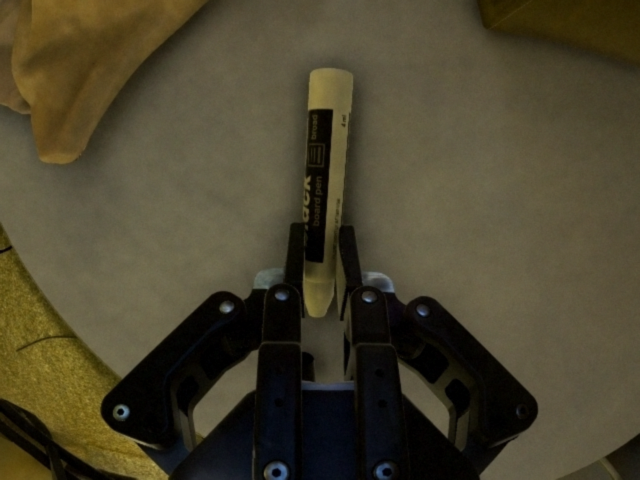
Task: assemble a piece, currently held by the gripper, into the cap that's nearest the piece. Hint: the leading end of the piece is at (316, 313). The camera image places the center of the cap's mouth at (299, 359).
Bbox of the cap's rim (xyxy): [285, 352, 313, 367]
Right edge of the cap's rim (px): (313, 359)
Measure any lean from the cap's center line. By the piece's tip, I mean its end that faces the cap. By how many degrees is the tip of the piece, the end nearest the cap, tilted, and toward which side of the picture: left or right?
2° to the left
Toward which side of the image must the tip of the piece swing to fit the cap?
Right
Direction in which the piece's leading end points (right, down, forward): [-0.06, 0.97, 0.24]
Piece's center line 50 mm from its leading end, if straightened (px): (319, 209)
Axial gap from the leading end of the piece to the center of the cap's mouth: 25 mm
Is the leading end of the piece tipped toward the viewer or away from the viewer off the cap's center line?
Away
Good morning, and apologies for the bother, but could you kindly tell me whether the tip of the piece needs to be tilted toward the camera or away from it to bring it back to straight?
Toward
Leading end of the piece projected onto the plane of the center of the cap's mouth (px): (315, 357)
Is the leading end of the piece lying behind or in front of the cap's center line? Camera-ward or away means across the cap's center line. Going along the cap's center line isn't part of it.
Behind
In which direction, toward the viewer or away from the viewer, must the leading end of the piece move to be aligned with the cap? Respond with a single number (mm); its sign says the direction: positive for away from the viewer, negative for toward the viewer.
-2
